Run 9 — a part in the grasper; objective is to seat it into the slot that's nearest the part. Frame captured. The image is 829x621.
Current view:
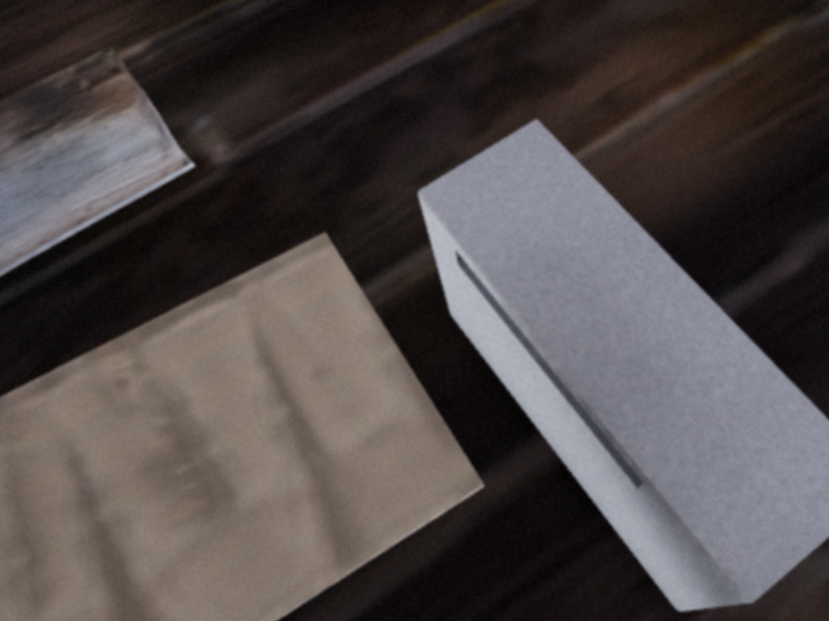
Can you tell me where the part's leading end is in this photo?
[398, 348]

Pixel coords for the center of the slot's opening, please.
[540, 362]

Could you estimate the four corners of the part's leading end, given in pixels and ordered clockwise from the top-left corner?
[325, 232], [483, 483], [484, 486], [328, 238]

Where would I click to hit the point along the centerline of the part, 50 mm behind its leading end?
[154, 487]

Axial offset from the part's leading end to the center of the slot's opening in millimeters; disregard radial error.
26.2 mm

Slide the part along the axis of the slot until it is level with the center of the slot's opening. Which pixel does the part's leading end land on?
[505, 277]

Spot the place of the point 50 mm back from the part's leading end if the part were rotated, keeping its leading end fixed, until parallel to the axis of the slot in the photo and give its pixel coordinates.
[166, 501]

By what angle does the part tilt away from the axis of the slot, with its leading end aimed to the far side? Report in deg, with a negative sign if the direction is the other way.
2

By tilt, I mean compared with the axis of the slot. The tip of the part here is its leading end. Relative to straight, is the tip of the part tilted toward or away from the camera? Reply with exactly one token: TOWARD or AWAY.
AWAY

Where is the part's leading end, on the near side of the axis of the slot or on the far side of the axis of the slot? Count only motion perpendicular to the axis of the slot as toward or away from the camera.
near side

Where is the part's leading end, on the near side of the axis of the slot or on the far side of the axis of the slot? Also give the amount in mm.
near side, 17.5 mm

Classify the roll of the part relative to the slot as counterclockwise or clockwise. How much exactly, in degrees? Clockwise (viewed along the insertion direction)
counterclockwise, 1 degree

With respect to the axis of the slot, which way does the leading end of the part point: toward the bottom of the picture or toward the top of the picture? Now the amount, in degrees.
down, 4 degrees

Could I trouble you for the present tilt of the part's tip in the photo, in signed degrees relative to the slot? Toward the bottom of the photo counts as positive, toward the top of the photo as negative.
+4°
